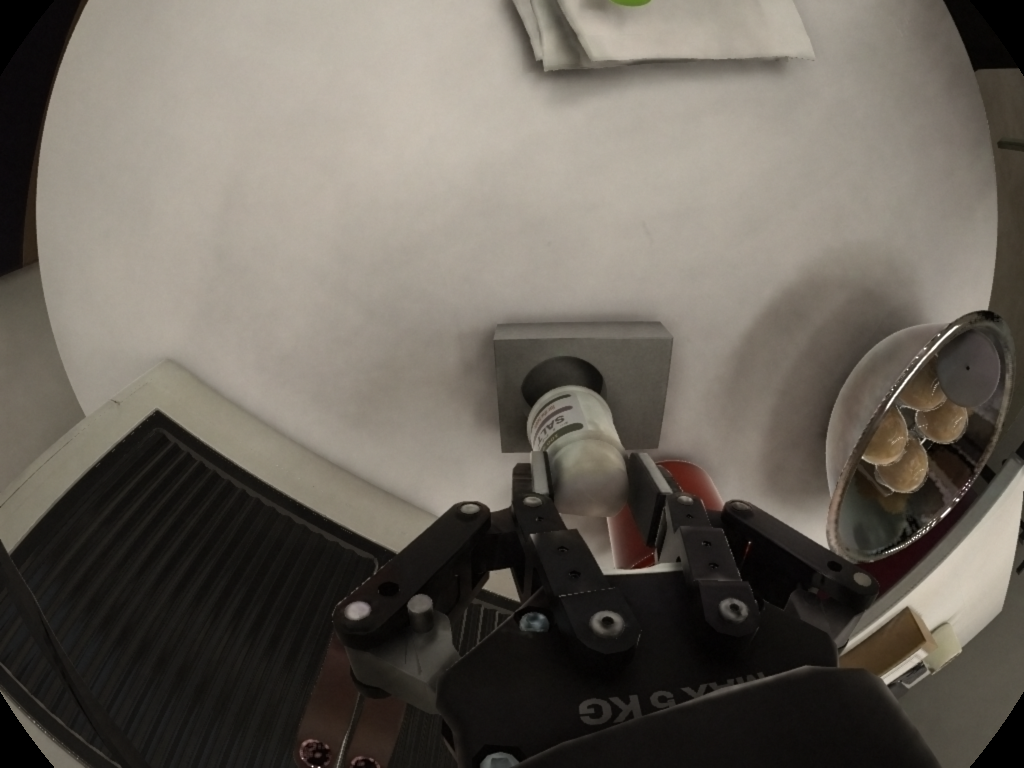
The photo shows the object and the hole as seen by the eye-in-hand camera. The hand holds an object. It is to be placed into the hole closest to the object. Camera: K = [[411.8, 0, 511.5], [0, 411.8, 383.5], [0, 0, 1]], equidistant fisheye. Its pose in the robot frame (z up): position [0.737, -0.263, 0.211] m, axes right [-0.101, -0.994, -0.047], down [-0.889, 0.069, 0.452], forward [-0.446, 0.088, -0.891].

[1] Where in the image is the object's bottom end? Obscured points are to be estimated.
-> [569, 425]

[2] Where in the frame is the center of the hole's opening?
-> [563, 396]

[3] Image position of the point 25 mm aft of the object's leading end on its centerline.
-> [577, 447]

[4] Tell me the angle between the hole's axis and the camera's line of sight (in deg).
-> 29

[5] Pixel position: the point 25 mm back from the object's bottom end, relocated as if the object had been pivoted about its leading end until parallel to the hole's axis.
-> [573, 454]

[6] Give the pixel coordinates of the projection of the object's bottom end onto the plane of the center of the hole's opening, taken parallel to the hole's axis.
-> [568, 419]

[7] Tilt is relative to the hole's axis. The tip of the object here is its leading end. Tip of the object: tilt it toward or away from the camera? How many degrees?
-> Toward, 8°

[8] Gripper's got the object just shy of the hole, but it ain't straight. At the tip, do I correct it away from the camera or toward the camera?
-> Toward

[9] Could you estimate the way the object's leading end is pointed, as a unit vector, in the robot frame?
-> [-0.14, 0.08, -0.99]

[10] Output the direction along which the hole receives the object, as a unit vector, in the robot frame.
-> [0.00, 0.00, -1.00]

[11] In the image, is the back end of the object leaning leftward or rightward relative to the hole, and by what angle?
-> Rightward, 5°

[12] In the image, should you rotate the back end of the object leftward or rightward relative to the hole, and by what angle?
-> Leftward, 5°

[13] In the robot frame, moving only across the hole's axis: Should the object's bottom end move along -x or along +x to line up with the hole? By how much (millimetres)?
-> 14.0 mm +x

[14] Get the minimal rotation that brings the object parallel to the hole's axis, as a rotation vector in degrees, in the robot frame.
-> [-4, -8, 0]

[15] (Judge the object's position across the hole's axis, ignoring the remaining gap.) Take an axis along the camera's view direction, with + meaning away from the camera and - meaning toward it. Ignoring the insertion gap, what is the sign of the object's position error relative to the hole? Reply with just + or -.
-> +

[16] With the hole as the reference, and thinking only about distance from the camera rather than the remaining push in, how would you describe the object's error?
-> Further from the camera than the target
